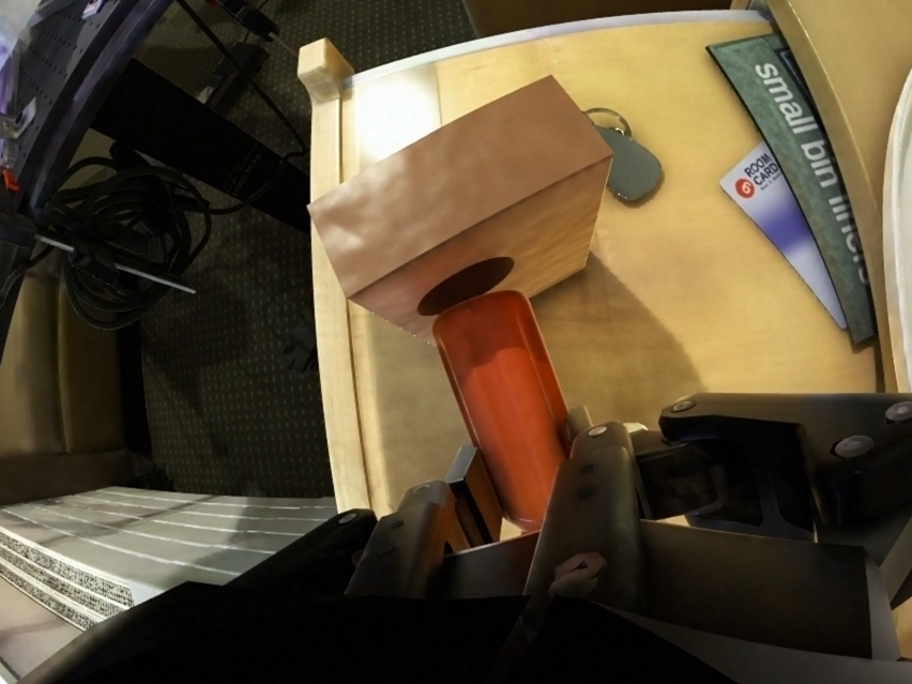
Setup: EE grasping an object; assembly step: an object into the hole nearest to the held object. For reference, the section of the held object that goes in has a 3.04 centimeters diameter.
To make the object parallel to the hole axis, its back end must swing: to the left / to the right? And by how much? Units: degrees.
right, 8.8°
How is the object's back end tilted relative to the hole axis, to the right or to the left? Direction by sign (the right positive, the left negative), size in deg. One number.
-8.8
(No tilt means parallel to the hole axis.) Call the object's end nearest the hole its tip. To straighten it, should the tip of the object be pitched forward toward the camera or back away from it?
The tip should be pitched back away from the camera.
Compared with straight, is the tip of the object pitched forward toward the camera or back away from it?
The tip is pitched forward toward the camera.
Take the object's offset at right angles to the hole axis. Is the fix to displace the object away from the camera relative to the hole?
No
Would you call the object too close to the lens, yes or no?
No
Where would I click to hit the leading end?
(475, 303)
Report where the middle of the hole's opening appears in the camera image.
(466, 287)
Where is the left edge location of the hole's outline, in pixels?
(418, 314)
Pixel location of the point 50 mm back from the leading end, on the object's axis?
(531, 461)
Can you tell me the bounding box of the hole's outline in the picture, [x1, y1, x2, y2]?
[417, 256, 514, 315]
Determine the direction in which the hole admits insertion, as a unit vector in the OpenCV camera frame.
[-0.47, -0.87, 0.18]
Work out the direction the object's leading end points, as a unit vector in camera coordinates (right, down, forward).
[-0.33, -0.94, 0.08]
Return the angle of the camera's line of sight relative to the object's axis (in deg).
80.7°
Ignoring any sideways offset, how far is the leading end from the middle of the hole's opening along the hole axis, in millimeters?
5 mm
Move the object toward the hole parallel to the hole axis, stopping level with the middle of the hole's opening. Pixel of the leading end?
(468, 290)
